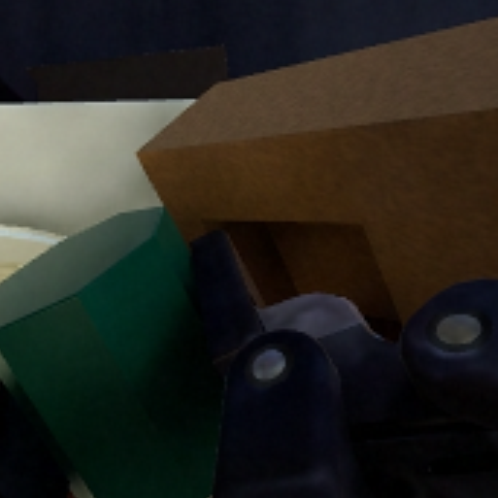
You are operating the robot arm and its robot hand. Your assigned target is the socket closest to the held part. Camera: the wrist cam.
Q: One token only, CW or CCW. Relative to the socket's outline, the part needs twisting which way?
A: CW
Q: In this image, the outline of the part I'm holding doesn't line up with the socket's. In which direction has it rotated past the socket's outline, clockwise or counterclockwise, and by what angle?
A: Counterclockwise, 8°.
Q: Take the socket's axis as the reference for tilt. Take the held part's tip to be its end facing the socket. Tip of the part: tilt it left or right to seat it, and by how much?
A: Left by 6°
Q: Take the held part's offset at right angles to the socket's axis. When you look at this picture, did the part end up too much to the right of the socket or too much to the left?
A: left
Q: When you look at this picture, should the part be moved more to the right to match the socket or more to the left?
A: right
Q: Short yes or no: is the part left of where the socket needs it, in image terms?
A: Yes
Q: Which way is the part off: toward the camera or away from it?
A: Toward the camera, 5 mm.
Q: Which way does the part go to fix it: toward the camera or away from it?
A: Away from the camera, 5 mm.
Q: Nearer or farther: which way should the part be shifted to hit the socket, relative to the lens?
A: Farther
